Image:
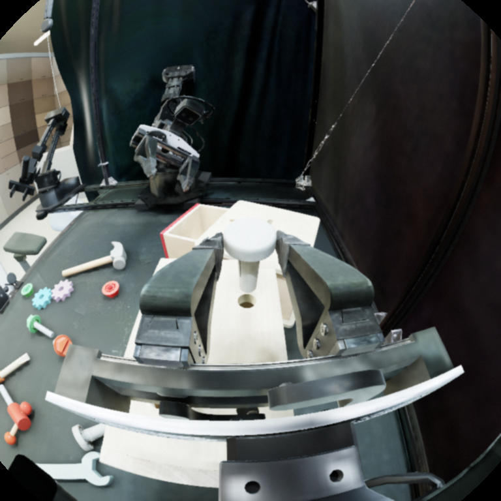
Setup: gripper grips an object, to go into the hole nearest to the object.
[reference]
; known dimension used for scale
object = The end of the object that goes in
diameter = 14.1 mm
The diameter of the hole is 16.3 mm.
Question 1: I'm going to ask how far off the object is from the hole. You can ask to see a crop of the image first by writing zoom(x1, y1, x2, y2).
zoom(190, 240, 300, 350)
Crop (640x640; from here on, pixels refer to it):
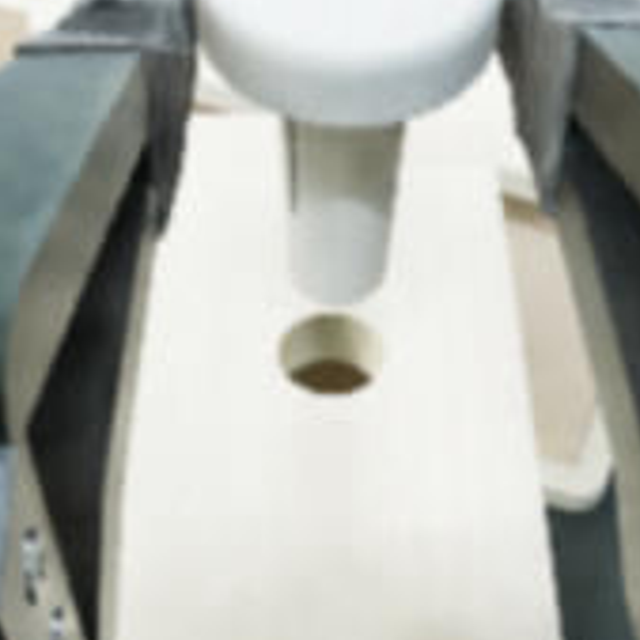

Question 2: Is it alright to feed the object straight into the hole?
No. Swing the object's top 6 degrees farther from the camera, pivoting on its leading end. Shift the object 4.0 mm farther from the camera. Then guide it straight in.

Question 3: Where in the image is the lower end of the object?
(336, 267)

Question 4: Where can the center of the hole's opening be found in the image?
(331, 353)

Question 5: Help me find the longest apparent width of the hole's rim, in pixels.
107 px

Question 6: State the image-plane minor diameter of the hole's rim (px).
81 px

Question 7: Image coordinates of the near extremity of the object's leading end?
(334, 308)

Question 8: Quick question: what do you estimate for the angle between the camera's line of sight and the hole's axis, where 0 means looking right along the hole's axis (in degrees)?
39 degrees

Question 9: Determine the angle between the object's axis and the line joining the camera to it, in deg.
37 degrees

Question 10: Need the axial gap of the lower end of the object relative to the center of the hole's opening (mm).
23.5 mm

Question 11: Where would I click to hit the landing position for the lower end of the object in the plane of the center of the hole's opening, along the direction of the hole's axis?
(332, 373)

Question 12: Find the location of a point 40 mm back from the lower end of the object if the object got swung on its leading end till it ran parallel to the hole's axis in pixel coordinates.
(347, 34)

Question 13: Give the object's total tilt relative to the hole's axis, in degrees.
6 degrees
